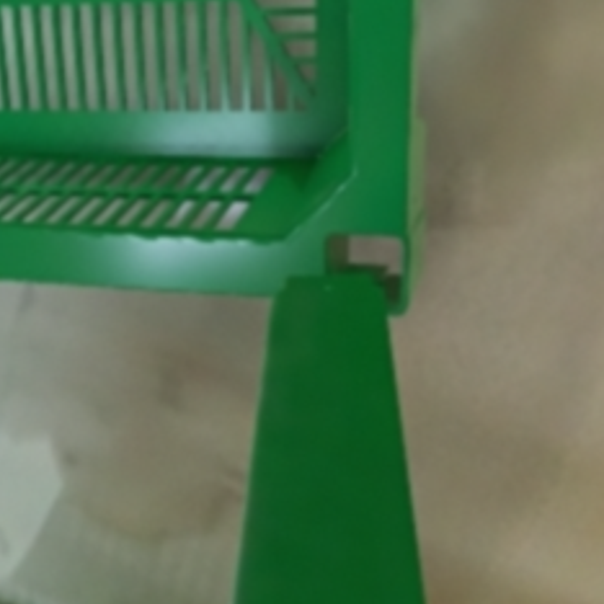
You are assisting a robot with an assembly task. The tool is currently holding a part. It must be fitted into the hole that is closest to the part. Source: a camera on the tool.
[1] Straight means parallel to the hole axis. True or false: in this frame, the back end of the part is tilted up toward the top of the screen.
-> False

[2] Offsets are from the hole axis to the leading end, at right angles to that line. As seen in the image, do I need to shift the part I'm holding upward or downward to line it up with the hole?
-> downward

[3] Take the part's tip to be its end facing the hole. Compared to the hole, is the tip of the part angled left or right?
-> Left.

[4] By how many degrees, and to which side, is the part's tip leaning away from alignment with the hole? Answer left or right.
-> 12 degrees, left
